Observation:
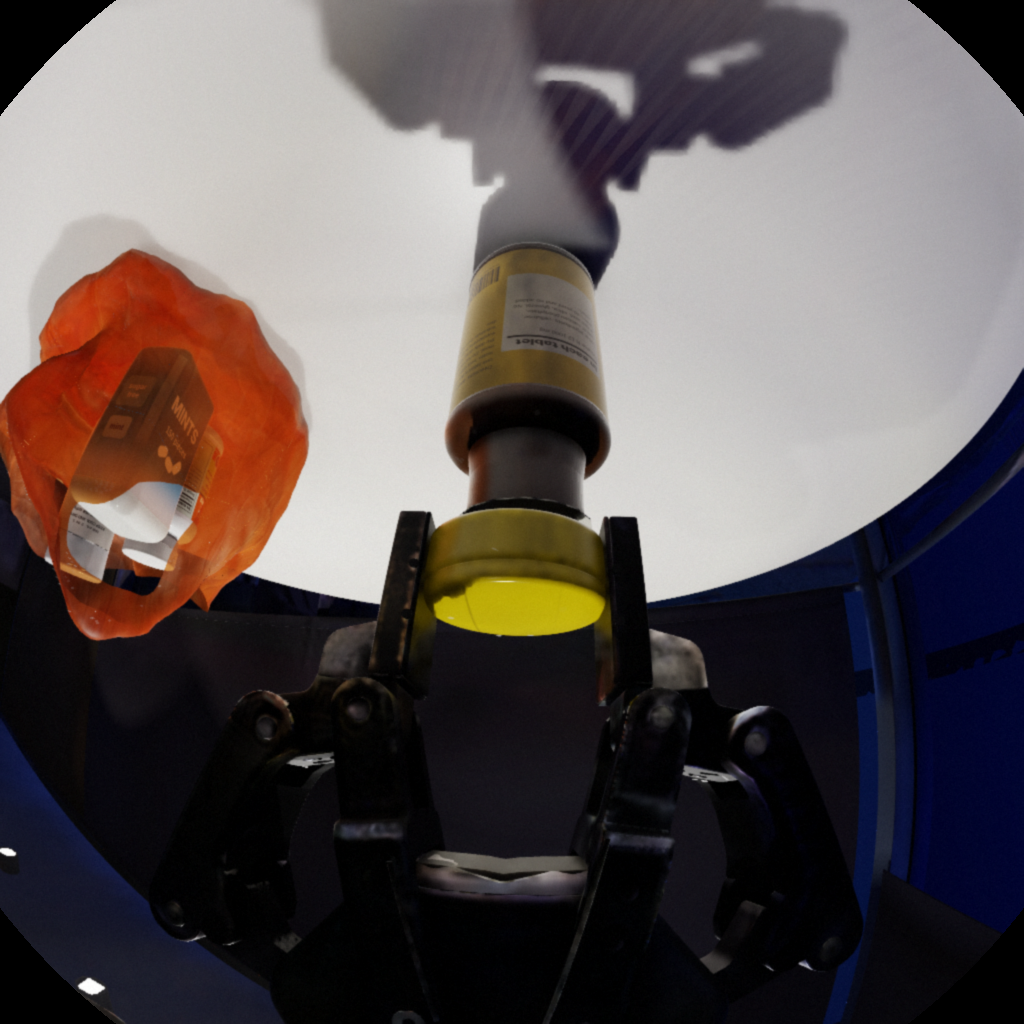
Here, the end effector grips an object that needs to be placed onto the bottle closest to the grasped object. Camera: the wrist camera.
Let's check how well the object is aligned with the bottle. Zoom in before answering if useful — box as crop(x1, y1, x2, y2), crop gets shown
crop(340, 340, 680, 680)
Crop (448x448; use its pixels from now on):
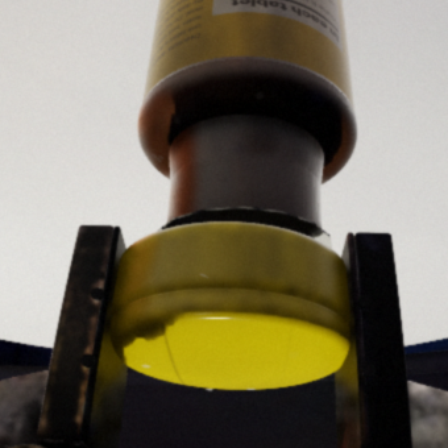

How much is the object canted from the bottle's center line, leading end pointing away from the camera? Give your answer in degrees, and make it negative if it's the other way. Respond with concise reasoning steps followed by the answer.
Leading end at (232, 280)
10 mm back along its center line: (230, 335)
If it were straight, that would be at (230, 336)
The difference has a component of 1.4 px toward the camera
At about 1.51 px/mm, that's 1.4 / 1.51 = 0.9 mm
Its tail end leans asin(0.9 / 10) = 5° that way, so its leading end points away from the camera
Answer: 5

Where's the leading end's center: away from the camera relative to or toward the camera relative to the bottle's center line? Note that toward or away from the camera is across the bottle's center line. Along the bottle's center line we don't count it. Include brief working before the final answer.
Leading end at (232, 280), bottle at (243, 249)
Gap along the axis ≈ 12.8 mm
Pushed straight on, it lands at (235, 214)
Its miss has a component of 34.6 px toward the camera
Scale that way ≈ 2.15 px/mm
Offset = 34.6 / 2.15 = 16.1 mm
Answer: toward

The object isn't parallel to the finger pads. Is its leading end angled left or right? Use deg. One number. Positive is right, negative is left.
0

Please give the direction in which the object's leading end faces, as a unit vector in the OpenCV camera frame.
[0.04, -0.86, 0.51]

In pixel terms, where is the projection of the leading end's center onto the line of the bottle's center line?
(241, 308)
